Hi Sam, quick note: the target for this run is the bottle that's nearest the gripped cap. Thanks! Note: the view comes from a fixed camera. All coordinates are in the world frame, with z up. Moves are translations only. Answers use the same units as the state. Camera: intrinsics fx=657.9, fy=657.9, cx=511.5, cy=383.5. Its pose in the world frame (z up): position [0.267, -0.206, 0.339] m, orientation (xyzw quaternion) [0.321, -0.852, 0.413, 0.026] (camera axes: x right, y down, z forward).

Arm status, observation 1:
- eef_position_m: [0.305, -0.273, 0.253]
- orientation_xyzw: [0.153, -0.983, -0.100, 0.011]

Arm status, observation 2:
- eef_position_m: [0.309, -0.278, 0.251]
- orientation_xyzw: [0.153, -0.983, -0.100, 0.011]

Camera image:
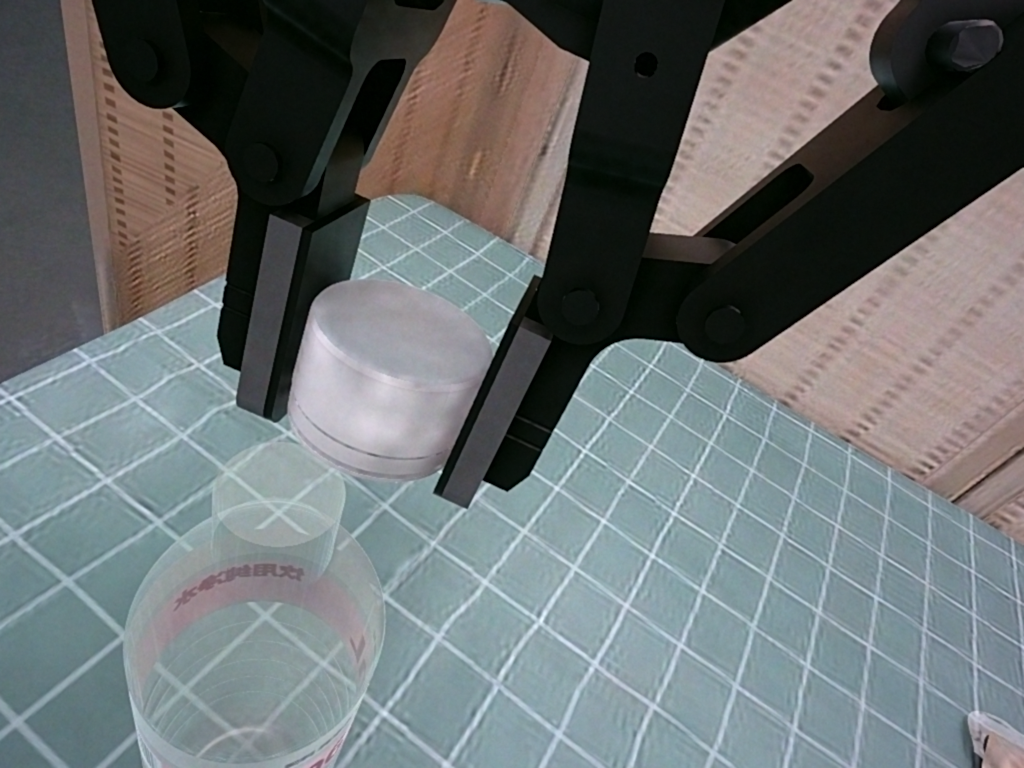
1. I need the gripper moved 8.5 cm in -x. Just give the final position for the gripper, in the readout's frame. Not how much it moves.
[0.224, -0.278, 0.251]

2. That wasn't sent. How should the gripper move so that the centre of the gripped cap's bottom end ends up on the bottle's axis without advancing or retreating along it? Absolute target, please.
[0.322, -0.271, 0.251]
